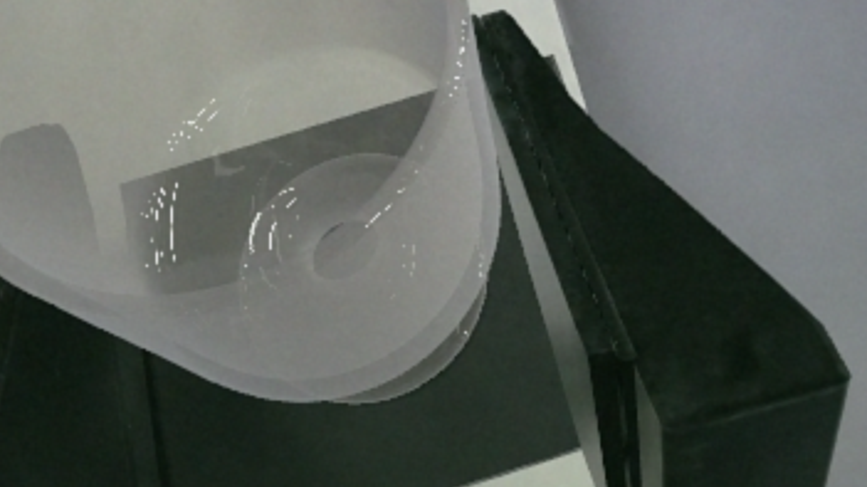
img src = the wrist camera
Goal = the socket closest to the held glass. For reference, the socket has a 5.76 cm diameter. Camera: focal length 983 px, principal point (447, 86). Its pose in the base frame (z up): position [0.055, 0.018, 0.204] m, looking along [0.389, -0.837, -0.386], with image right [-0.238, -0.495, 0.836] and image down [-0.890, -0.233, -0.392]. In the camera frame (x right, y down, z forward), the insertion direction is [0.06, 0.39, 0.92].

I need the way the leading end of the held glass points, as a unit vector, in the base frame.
[-0.06, -0.91, -0.42]

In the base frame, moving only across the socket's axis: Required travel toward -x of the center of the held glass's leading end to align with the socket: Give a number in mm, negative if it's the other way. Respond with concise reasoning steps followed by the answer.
Move to the right ≈ -2.0 mm, along [-0.24, -0.44, 0.86]
Move toward the bottom of the picture ≈ -3.0 mm, along [-0.97, 0.11, -0.21]
x: -2.0 × -0.24 + -3.0 × -0.97 = 3.4 mm
Answer: -3.4

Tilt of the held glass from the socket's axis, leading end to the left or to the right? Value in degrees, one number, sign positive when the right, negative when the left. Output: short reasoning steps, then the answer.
Leading end at (363, 274)
50 mm back along its center line: (310, 203)
If it were straight, that would be at (324, 215)
The difference has a component of 15.0 px to the left
At about 5.56 px/mm, that's 15.0 / 5.56 = 2.7 mm
Its tail end leans asin(2.7 / 50) = 3° that way, so its leading end points to the right
Answer: 3

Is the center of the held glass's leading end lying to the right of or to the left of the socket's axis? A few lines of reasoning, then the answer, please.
Leading end at (363, 274), socket at (365, 277)
Gap along the axis ≈ 16.7 mm
Pushed straight in, it lands at (373, 289)
Its miss has a component of 8.3 px to the right
Scale that way ≈ 4.13 px/mm
Offset = 8.3 / 4.13 = 2.0 mm
Answer: Right

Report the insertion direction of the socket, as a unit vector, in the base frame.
[0.00, -0.89, -0.46]

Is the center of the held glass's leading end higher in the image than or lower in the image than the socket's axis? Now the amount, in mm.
3.0 mm lower

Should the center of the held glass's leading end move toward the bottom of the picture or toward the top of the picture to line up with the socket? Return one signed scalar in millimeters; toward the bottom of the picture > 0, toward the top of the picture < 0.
-3.0

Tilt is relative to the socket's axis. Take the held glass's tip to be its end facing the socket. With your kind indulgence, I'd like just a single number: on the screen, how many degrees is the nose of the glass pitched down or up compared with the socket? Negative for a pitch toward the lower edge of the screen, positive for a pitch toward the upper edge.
-3°

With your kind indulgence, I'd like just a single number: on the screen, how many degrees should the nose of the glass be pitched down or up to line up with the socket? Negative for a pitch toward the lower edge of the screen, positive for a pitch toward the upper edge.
+3°

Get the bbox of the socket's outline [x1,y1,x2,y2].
[247, 163, 484, 401]

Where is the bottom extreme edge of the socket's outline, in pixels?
(361, 402)

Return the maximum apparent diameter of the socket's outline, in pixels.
243

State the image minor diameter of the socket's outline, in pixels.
231

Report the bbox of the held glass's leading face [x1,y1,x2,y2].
[243, 159, 486, 403]

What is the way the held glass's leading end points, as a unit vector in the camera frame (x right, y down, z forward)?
[0.11, 0.43, 0.90]
